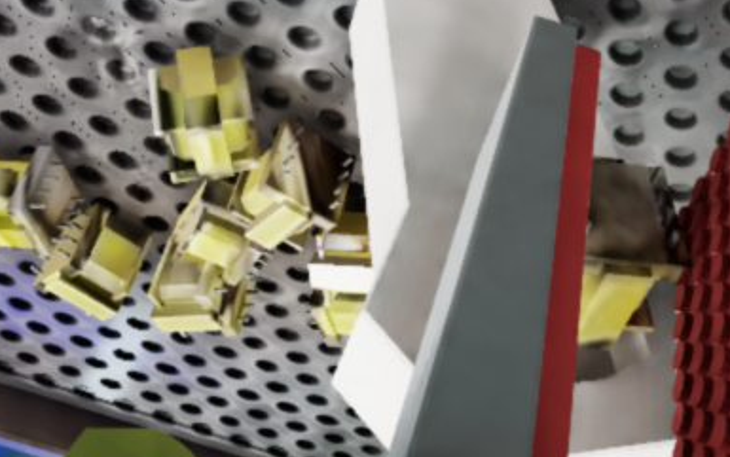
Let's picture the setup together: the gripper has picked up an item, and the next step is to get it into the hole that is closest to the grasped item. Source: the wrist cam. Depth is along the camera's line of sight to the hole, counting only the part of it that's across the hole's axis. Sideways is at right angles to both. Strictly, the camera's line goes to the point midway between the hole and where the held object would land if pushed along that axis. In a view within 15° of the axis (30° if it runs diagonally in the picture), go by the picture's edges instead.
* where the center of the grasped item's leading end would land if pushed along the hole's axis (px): x=566, y=302

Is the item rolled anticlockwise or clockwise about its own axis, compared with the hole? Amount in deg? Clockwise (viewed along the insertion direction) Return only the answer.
clockwise, 9.6°

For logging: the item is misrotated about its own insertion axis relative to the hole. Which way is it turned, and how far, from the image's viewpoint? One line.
clockwise 9.6 degrees

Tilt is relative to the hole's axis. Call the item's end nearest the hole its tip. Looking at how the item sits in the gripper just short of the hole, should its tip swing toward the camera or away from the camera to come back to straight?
Its tip should swing 8.1° away from the camera.

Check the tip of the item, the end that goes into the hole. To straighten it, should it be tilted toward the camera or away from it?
Away from it
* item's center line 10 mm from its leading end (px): x=605, y=232

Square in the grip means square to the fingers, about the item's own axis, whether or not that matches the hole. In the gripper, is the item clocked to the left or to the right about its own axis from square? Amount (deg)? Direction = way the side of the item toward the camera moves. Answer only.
right, 12.8°
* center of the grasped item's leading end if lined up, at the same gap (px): x=562, y=279

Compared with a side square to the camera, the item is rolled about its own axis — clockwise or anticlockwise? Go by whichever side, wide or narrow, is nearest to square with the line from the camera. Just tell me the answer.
anticlockwise
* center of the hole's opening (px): x=552, y=294

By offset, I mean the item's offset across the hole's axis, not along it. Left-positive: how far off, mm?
-1.9 mm

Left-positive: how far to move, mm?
1.9 mm
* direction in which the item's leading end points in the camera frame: [-0.33, 0.69, 0.65]
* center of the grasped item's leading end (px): x=576, y=287
